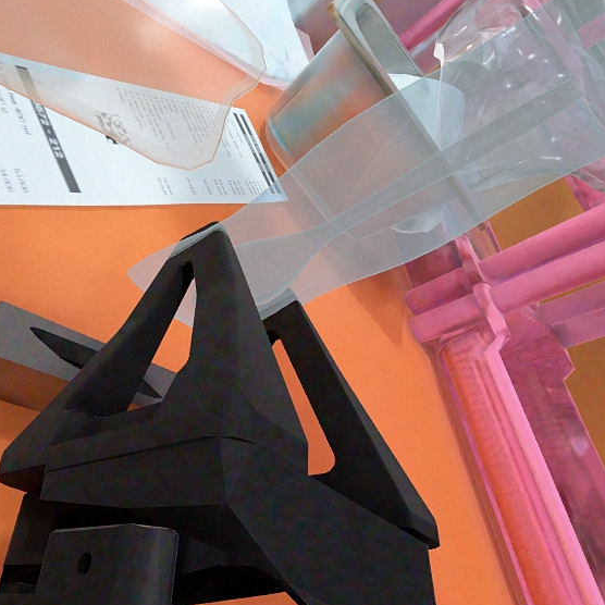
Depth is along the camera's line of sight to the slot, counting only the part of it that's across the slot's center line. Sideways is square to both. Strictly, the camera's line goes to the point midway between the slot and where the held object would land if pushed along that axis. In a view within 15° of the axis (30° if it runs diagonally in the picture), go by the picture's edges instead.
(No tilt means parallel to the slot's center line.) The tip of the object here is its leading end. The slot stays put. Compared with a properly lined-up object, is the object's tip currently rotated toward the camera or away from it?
The tip is rotated 9° toward the camera.
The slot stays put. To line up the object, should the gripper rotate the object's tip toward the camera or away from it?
Rotate the tip 9° away from the camera.
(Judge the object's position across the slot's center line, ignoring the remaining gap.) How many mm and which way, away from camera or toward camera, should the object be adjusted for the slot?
19 mm toward the camera.
